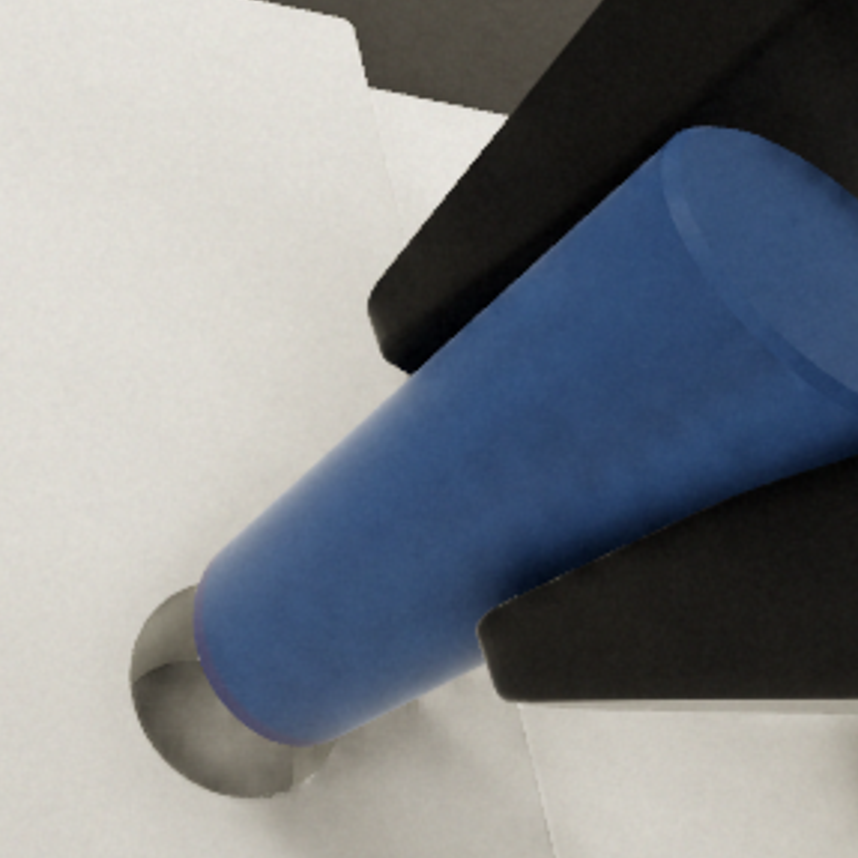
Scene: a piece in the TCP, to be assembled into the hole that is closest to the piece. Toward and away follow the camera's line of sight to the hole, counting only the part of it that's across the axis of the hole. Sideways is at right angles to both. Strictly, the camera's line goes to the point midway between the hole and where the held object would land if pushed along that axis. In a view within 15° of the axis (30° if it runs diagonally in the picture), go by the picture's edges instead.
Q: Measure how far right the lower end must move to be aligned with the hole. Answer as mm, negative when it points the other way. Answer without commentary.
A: -1.6

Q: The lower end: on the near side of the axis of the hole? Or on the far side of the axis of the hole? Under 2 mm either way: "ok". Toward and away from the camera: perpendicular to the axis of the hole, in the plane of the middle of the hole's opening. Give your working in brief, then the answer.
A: Lower end at (285, 634), hole at (238, 679)
Gap along the axis ≈ 4.1 mm
Pushed straight in, it lands at (271, 659)
Its miss has a component of 35.3 px to the far side
Scale that way ≈ 11.65 px/mm
Offset = 35.3 / 11.65 = 3.0 mm
Answer: Far side

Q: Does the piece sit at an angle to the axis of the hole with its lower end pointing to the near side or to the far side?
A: Far side

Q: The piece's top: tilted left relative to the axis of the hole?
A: No
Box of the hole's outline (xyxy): [131, 582, 341, 795]
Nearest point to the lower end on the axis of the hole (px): (251, 654)
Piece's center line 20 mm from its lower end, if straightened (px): (370, 479)
